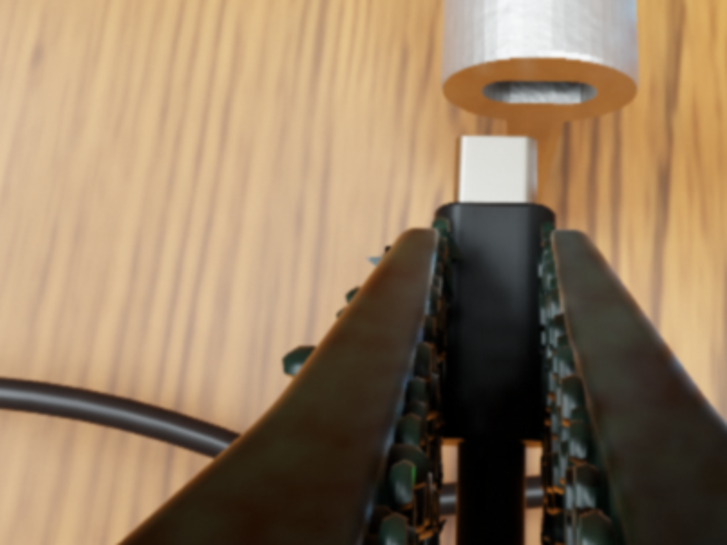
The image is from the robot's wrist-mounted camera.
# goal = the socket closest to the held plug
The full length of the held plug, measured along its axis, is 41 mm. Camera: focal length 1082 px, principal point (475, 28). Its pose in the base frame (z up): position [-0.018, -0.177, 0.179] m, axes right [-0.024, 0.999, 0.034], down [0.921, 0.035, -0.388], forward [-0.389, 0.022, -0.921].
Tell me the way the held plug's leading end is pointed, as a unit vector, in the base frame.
[-1.00, 0.00, -0.07]
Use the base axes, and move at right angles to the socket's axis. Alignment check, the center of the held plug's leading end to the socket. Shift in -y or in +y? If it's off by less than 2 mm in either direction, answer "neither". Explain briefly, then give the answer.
Move right ≈ 4.5 mm, along [0.00, 1.00, 0.07]
Move away from the camera ≈ 7.3 mm, along [0.00, 0.07, -1.00]
y: 4.5 × 1.0 + 7.3 × 0.07 = 5.0 mm
=> +y
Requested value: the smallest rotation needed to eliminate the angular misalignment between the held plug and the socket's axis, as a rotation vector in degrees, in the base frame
[0, 4, 0]
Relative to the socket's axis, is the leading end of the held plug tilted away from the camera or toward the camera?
Away
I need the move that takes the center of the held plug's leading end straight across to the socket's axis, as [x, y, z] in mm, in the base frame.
[0.0, 5.0, -7.0]
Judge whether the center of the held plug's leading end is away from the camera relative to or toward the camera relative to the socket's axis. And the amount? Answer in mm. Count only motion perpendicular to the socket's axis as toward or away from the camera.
Toward, 7.3 mm
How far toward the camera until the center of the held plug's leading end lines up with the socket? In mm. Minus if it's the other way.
-7.3
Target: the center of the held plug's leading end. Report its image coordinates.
(496, 140)
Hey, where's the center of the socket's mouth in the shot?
(539, 92)
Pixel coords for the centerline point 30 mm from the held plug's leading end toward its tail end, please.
(491, 455)
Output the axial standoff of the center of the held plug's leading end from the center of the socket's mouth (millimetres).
7.8 mm
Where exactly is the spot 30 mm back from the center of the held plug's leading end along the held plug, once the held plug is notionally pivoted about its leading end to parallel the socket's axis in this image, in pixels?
(490, 457)
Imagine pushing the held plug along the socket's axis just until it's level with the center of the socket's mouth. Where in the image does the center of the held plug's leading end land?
(497, 68)
